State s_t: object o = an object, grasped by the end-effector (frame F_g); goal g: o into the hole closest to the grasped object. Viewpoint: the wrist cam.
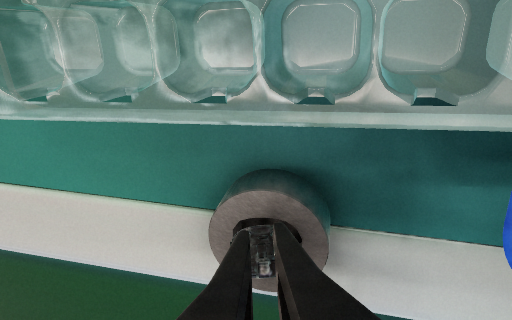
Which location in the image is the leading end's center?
(263, 251)

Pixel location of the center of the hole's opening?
(266, 244)

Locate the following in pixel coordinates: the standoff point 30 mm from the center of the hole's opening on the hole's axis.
(247, 304)

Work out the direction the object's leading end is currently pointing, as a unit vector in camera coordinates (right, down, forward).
[-0.02, -0.25, 0.97]

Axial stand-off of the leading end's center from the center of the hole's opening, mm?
4.1 mm

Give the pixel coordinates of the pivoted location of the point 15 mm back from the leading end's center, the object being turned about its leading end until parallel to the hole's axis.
(254, 279)

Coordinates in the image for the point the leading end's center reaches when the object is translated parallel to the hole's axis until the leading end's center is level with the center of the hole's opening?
(265, 244)

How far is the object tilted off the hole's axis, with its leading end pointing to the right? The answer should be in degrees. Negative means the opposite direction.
-11

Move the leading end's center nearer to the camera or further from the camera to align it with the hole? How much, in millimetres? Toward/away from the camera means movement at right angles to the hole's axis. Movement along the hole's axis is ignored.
0.3 mm nearer

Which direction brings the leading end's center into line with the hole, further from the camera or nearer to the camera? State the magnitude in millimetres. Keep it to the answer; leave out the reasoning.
0.3 mm nearer

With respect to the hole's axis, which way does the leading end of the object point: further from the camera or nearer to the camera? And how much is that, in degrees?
12° further

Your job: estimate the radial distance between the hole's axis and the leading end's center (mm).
0.5
